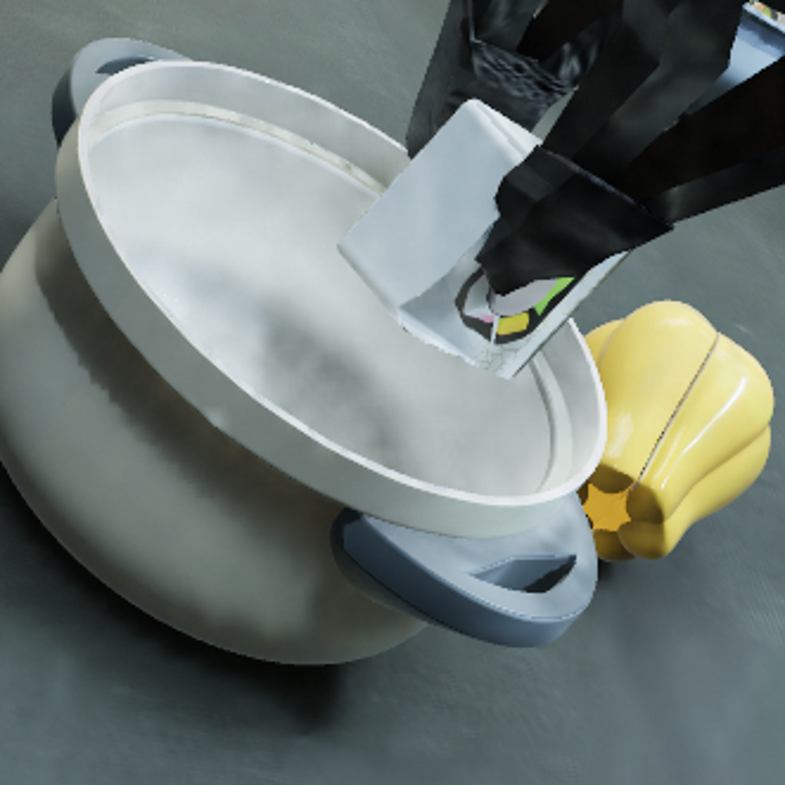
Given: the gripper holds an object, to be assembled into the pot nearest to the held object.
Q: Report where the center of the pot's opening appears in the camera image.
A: x=353, y=268

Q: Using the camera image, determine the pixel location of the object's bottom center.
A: x=423, y=316

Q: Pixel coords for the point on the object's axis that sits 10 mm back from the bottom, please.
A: x=460, y=276

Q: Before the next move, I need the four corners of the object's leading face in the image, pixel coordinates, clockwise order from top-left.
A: x=332, y=249, x=448, y=305, x=510, y=381, x=396, y=329

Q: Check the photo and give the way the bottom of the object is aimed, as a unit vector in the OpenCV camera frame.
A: [-0.66, 0.73, 0.19]

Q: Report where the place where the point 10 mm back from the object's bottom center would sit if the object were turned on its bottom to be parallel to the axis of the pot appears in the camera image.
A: x=454, y=277

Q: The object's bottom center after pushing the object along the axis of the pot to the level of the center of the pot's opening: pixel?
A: x=398, y=348

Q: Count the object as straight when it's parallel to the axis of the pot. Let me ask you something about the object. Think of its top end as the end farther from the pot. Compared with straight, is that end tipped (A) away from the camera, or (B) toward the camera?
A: A

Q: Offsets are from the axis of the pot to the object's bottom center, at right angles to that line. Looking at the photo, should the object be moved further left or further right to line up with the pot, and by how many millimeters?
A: Further left, 15.6 mm

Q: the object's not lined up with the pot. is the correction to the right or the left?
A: to the left

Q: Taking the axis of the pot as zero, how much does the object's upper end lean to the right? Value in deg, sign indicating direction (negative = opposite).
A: 5

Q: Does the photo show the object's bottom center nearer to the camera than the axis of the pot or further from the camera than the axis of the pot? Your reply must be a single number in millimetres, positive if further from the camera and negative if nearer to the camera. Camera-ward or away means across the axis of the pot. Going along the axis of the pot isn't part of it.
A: -14.2

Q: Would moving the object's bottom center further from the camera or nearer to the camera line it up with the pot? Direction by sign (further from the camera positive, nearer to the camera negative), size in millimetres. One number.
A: 14.2

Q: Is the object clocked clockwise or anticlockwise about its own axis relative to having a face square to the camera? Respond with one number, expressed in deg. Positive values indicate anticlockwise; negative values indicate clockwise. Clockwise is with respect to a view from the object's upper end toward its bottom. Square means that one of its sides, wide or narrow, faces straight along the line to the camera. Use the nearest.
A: -35

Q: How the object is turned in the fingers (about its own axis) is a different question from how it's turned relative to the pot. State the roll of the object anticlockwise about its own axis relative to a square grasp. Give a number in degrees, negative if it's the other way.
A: 12

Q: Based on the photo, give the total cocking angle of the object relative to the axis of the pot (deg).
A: 15
